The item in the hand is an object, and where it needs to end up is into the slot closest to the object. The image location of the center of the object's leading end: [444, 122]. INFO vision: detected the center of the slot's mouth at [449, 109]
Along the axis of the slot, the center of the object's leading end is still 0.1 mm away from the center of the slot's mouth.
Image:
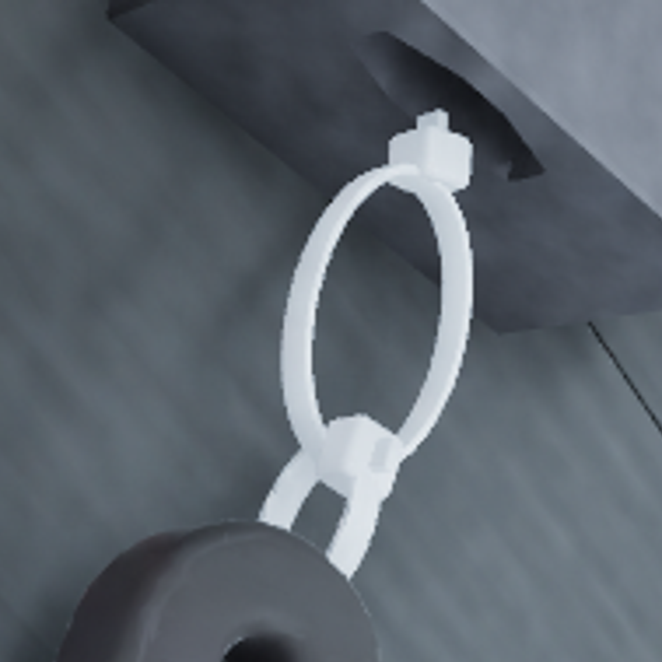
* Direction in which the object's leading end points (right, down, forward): [0.31, -0.90, 0.30]
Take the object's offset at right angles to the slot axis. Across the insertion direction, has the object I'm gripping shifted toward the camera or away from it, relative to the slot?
It has shifted away from the camera.
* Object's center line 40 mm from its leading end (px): [278, 616]
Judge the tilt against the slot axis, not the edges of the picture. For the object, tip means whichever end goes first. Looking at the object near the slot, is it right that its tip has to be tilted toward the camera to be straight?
Yes
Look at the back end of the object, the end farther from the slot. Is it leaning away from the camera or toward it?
Toward it
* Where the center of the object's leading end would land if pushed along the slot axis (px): [444, 121]
